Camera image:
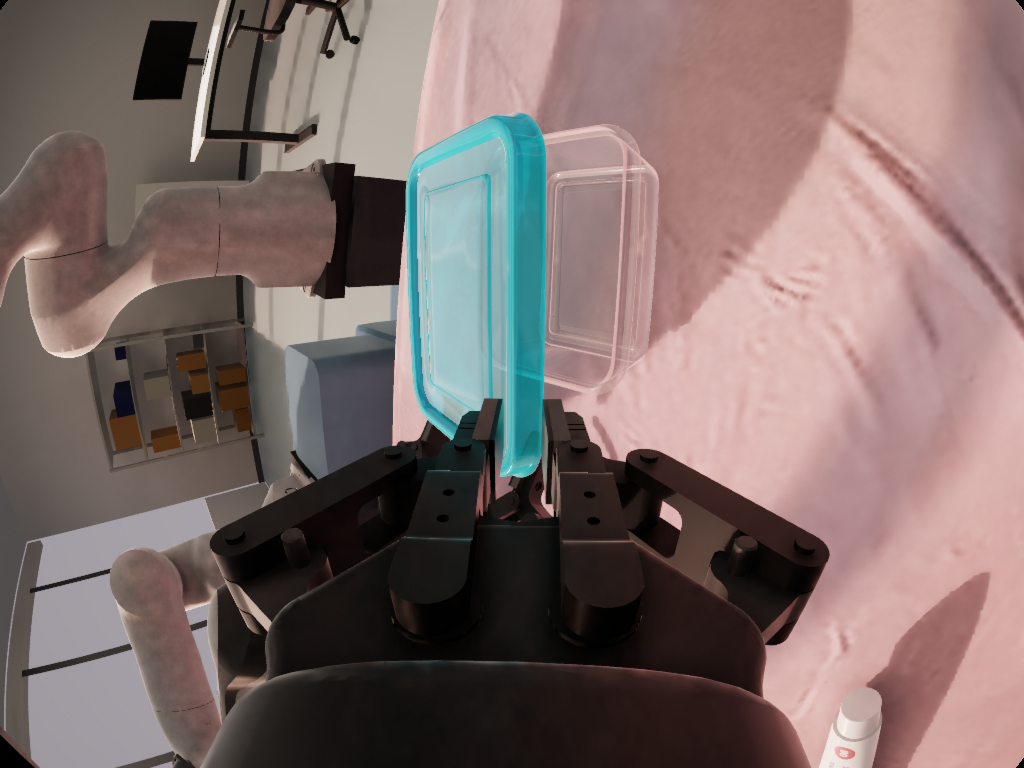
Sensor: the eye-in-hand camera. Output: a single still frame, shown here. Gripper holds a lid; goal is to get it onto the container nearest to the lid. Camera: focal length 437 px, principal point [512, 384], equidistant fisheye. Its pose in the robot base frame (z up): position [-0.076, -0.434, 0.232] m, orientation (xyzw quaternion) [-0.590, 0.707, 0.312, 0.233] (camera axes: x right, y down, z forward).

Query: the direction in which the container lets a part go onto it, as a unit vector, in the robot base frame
[0.00, 0.00, -1.00]
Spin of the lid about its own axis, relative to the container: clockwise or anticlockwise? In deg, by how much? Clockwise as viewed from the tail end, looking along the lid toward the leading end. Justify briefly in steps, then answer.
Across its leading end, its midline runs from [468, 133] to [473, 444]
Matched to the container, that would run from [468, 133] to [473, 444]
So it's rolled about 0°
Answer: 0°
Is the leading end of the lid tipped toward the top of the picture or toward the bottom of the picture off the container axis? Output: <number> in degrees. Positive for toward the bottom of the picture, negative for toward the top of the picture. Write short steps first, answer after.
Leading end at [469, 294]
10 mm back along its center line: [448, 296]
If it were straight, that would be at [451, 295]
The difference has a component of 1.1 px toward the bottom of the picture
At about 2.31 px/mm, that's 1.1 / 2.31 = 0.5 mm
Its tail end leans asin(0.5 / 10) = 3° that way, so its leading end points toward the top of the picture
Answer: -3
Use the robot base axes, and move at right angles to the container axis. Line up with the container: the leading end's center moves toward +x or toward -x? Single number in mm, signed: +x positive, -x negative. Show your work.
Move toward the bottom of the picture ≈ -19.4 mm, along [-0.95, 0.30, 0.00]
Move away from the viewer ≈ 3.3 mm, along [0.30, 0.95, 0.00]
x: -19.4 × -0.95 + 3.3 × 0.3 = 19.4 mm
Answer: 19.4
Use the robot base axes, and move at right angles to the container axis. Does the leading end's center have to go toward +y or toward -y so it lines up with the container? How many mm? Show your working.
Move toward the bottom of the picture ≈ -19.4 mm, along [-0.95, 0.30, 0.00]
Move away from the viewer ≈ 3.3 mm, along [0.30, 0.95, 0.00]
y: -19.4 × 0.3 + 3.3 × 0.95 = -2.7 mm
Answer: -y, 2.7 mm
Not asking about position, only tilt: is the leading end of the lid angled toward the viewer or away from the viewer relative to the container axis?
Toward
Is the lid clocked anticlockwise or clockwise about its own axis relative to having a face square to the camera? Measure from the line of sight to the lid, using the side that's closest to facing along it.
Clockwise
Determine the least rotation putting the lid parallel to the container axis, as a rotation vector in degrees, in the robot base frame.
[13, -1, 0]
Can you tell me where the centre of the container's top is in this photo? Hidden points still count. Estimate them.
[540, 255]
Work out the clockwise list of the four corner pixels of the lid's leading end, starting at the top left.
[421, 156], [546, 99], [540, 494], [429, 409]
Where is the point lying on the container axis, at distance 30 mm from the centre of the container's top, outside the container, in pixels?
[499, 252]
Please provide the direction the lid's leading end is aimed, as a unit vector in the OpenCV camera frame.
[0.84, -0.17, 0.52]
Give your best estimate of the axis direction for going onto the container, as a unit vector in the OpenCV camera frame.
[0.70, -0.17, 0.70]
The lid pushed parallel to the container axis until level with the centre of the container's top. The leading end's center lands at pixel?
[544, 292]
